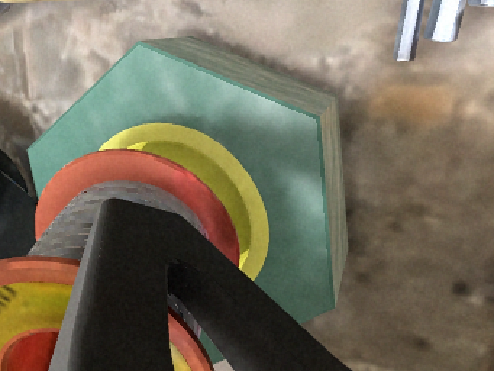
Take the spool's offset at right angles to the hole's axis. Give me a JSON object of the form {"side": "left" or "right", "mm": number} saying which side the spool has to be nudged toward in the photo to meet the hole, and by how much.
{"side": "left", "mm": 5}
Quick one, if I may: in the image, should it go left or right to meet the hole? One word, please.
left
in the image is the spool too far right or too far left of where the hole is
too far right
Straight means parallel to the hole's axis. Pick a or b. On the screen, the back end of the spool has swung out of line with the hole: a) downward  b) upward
a
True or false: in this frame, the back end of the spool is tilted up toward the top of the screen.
False
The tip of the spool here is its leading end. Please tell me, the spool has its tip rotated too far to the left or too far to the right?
Too far to the left.
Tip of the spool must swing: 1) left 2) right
2
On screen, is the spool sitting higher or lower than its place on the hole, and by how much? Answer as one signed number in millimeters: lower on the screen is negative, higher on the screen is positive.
+7 mm
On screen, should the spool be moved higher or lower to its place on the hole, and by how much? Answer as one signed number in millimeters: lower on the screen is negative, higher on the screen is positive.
-7 mm
